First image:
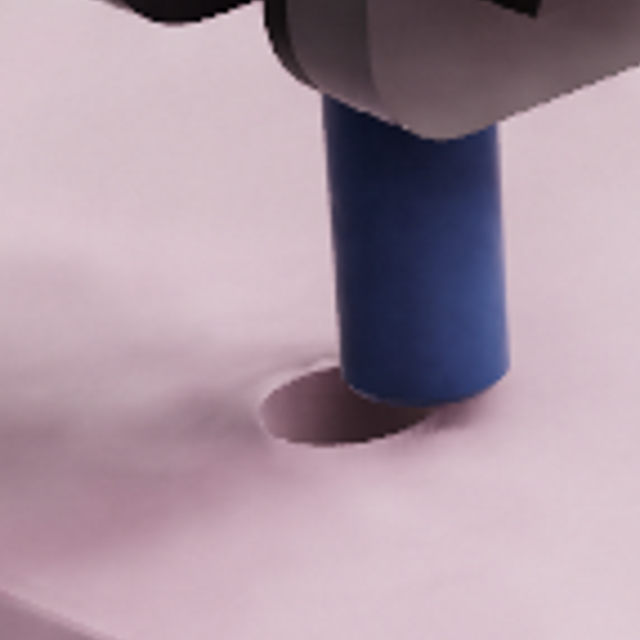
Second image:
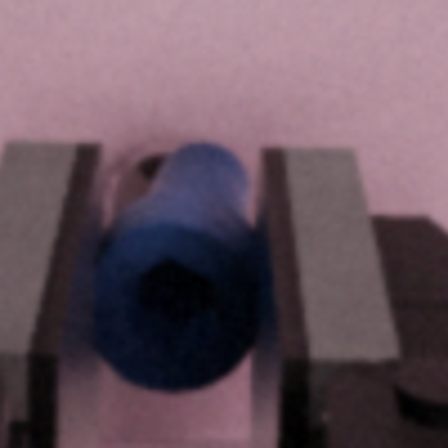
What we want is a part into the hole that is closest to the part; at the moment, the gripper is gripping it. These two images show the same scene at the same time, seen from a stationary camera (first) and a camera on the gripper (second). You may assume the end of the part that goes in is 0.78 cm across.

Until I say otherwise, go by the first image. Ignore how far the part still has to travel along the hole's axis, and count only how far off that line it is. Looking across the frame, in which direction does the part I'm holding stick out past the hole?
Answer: To the right.
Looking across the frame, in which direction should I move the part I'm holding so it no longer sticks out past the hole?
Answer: To the left.
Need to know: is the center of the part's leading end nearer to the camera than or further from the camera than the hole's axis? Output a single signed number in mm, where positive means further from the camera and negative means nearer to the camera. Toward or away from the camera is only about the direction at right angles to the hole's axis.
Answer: -1.2
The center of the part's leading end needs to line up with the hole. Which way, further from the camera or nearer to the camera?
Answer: Further
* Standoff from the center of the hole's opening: 1.2 mm
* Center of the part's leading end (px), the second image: [203, 187]
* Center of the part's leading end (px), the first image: [426, 376]
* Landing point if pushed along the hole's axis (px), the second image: [204, 181]
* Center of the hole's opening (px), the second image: [165, 204]
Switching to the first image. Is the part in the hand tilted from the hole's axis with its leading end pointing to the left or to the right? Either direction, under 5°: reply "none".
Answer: none
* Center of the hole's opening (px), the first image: [349, 400]
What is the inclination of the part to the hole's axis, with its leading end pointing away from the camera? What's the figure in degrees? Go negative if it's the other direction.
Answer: -2.2
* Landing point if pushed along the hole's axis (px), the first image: [429, 400]
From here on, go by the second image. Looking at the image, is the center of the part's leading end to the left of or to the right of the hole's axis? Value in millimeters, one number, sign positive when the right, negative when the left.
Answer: 2.6
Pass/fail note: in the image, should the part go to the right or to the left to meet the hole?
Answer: To the left
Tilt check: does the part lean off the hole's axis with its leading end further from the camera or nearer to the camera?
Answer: Further
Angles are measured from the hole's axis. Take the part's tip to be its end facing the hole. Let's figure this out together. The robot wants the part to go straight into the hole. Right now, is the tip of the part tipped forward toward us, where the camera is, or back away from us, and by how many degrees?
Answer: Back away from us, 4.2 degrees.
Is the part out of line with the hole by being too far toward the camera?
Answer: Yes
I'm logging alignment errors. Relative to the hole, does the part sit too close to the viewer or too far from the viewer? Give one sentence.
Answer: It sits too close to the viewer.
